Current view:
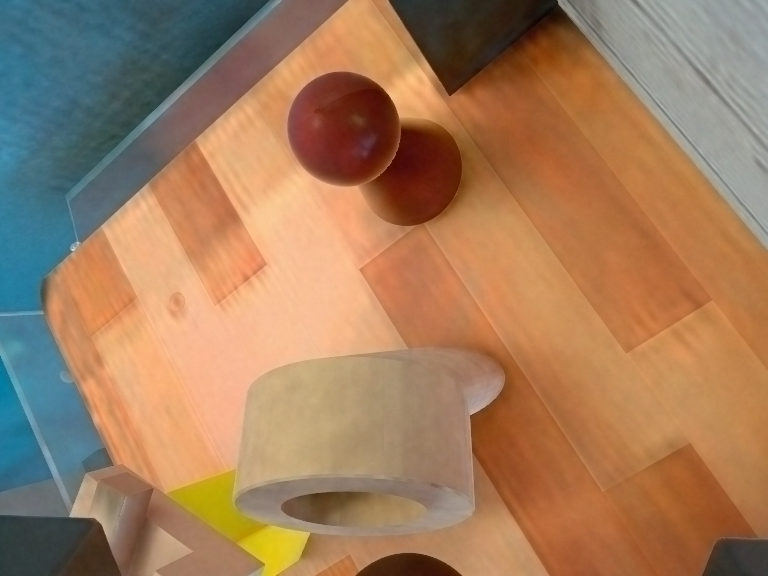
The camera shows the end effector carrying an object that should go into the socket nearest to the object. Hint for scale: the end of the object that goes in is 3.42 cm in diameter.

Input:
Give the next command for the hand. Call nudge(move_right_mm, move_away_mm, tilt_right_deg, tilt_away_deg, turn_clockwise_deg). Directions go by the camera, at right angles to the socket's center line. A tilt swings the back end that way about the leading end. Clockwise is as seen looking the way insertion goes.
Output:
nudge(-15.1, 5.1, 5, 1, 0)

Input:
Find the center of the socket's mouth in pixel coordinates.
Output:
(354, 511)

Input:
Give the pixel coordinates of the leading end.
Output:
(415, 554)

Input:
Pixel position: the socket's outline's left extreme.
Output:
(281, 509)

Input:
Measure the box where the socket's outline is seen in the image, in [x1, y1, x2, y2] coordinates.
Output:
[280, 491, 426, 527]

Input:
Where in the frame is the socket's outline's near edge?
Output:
(351, 491)

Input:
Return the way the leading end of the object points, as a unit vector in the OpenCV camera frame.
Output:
[0.10, -0.84, 0.54]

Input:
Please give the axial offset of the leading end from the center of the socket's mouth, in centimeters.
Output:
1.10 cm

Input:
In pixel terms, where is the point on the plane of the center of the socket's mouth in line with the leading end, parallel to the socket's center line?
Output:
(414, 507)
